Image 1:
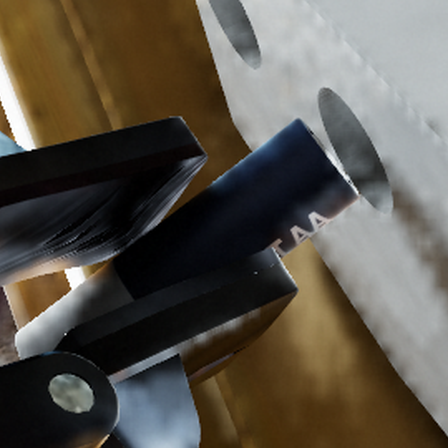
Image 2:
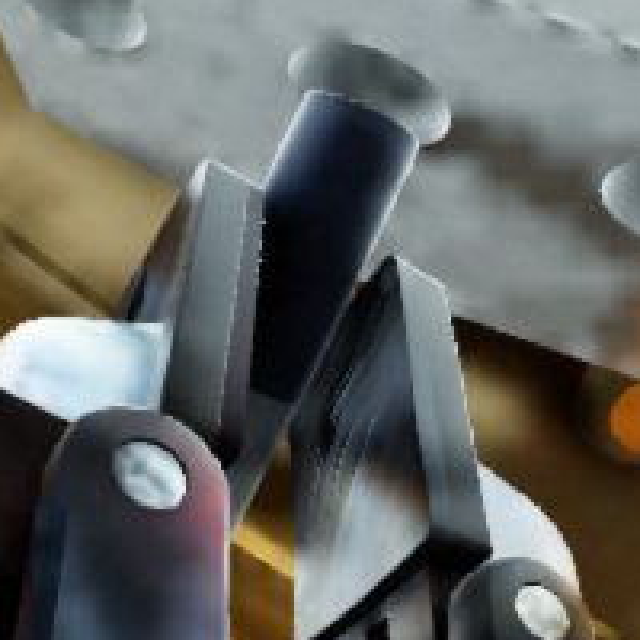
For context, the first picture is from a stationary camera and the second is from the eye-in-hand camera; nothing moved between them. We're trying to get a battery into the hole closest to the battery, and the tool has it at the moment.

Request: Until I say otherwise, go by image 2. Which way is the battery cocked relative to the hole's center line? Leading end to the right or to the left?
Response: right
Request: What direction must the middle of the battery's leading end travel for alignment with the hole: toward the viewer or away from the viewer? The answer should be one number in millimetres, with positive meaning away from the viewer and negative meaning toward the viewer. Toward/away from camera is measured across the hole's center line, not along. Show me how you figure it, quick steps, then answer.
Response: Image 2: leading end at [364, 116], hole at [367, 97]
Image 1: leading end at [331, 155], hole at [354, 150]
Let g be the gap along the axis, d the offset away from image 2's camera, and s the offset to the right in image 2
s ≈ 0.5 mm
In image 2 it looks 2.1 mm out along the axis: 0.86 g + 0.52 d = 2.1
In image 1 it looks -0.9 mm across the axis (down is positive): 0.58 d + 0.82 s = -0.9
Solving: g = 3.8 mm, d = -2.3 mm
Final answer: 2.3
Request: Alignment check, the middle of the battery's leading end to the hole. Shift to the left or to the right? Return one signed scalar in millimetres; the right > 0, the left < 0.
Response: -0.5
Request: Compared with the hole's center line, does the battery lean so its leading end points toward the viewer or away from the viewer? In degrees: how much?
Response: 19 degrees toward
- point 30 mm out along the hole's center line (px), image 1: [164, 253]
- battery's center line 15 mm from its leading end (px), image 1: [245, 222]
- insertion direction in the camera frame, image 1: [0.84, -0.46, 0.29]
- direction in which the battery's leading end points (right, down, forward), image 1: [0.79, -0.61, 0.00]
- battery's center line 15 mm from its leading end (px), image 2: [308, 236]
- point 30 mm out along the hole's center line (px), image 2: [267, 325]
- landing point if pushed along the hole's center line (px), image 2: [375, 89]
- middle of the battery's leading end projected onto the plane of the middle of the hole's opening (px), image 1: [354, 143]
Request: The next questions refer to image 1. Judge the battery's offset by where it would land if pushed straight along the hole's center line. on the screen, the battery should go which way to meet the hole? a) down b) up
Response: a
